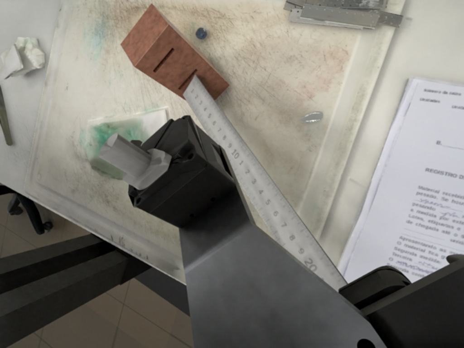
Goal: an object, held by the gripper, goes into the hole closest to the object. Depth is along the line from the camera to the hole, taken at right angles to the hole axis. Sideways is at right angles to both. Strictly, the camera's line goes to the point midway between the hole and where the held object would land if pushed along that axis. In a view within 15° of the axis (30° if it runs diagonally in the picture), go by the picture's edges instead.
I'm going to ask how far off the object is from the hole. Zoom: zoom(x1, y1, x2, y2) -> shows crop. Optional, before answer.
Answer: zoom(150, 40, 270, 160)
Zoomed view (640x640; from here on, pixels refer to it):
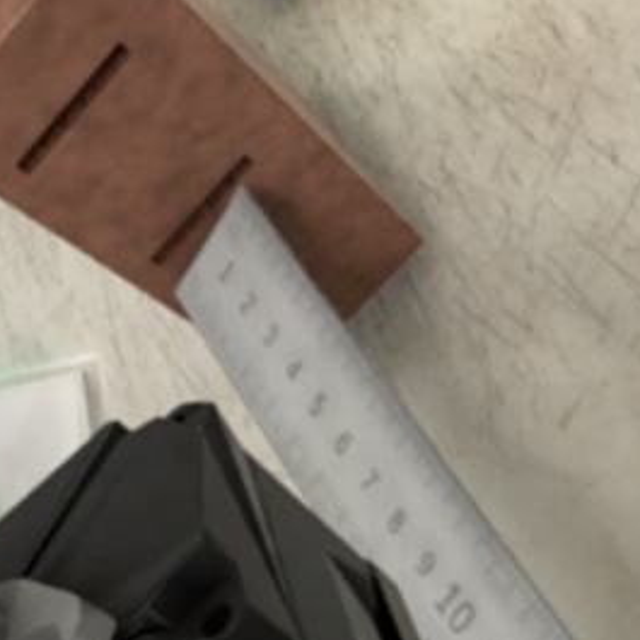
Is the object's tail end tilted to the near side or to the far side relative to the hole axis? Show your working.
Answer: If it were straight, the object would be seen about 45° from end-on
It's seen about 40° from end-on
Its tail end leans 45 - 40 = 5° to the near side, so its leading end points to the far side
Answer: Near side
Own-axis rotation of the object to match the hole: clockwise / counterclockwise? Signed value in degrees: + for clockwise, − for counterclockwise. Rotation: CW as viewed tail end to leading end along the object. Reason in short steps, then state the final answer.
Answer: Across its leading end, its midline runs from (175, 292) to (243, 185)
Matched to the hole, that would run from (165, 287) to (252, 192)
So it's rolled about 12° counterclockwise
Answer: +12
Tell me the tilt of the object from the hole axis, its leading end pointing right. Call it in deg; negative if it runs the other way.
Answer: +1
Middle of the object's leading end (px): (208, 240)
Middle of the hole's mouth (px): (201, 211)
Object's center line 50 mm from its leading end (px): (320, 404)
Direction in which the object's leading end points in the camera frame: [-0.47, -0.75, 0.47]
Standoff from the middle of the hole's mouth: 6.8 mm
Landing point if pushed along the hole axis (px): (193, 219)
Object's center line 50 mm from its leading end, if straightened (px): (334, 413)
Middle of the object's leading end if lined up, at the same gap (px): (217, 232)
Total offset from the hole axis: 2.3 mm
